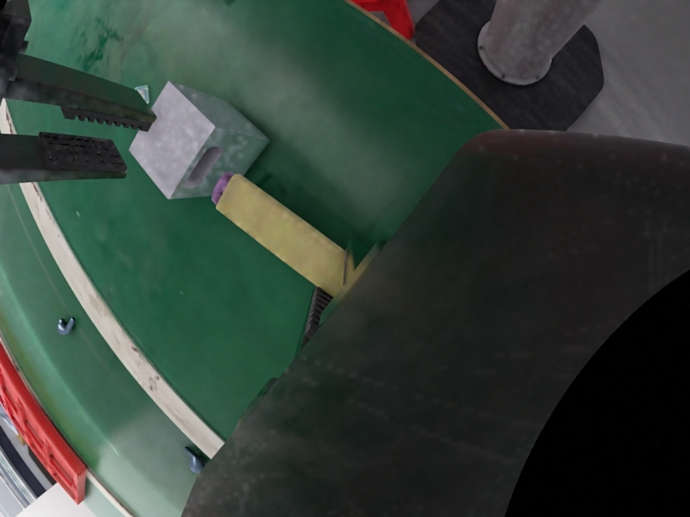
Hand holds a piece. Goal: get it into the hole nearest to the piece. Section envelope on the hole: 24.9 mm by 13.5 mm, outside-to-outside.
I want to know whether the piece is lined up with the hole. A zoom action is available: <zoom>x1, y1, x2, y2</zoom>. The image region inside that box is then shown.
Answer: <zoom>130, 90, 370, 330</zoom>
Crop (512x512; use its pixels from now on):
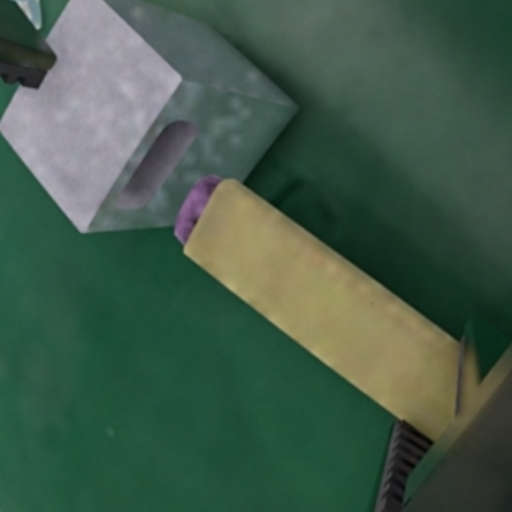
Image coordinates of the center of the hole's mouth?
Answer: [157, 165]
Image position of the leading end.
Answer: [190, 201]
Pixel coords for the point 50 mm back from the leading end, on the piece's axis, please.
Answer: [369, 336]
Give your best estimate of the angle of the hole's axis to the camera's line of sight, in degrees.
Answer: 60 deg
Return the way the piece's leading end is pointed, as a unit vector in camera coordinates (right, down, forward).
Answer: [-0.80, -0.59, 0.02]
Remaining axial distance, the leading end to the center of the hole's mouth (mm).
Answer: 11 mm
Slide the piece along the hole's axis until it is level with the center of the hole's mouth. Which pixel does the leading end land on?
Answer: [159, 169]
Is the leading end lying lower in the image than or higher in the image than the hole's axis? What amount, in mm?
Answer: 0 mm
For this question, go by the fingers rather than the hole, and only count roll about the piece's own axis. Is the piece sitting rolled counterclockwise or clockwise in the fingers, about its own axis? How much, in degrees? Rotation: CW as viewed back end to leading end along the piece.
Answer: Clockwise, 1 deg
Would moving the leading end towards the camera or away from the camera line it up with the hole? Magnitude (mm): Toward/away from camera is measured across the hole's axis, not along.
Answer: Towards, 2 mm
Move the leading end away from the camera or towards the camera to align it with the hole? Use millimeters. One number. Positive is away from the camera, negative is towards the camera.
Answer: -2
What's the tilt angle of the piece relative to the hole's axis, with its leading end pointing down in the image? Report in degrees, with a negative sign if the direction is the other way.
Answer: 8
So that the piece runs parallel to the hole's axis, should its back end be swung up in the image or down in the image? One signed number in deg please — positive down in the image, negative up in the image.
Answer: 8
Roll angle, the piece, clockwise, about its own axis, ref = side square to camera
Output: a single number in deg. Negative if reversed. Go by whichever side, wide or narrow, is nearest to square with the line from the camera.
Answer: -21
